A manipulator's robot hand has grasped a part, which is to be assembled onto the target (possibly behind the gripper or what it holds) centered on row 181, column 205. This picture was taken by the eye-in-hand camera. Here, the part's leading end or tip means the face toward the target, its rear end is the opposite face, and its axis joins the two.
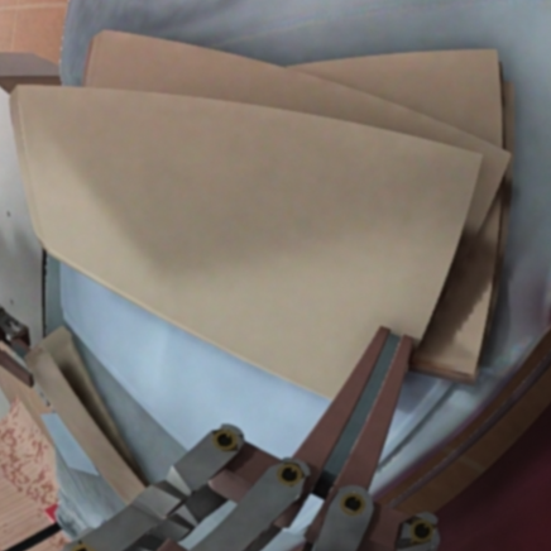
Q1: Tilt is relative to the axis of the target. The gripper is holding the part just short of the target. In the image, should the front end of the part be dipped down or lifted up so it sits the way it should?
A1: down

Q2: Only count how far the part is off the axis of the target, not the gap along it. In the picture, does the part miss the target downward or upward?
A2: It misses downward in the picture.

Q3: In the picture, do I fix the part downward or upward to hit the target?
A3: Fix it upward in the picture.

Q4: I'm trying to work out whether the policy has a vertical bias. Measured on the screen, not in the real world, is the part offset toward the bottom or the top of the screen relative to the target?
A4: Bottom

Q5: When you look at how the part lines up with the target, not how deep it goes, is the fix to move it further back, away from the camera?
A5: No

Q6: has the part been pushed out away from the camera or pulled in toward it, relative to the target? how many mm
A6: pushed out away from the camera, 12 mm

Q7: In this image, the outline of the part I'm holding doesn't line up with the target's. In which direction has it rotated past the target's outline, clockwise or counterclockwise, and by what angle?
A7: Counterclockwise, 7°.

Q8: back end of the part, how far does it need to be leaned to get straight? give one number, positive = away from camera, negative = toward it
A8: +2°

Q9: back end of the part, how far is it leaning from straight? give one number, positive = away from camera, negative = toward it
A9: -2°

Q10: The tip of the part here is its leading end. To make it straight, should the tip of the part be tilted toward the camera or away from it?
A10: The tip should be tilted 2° toward the camera.
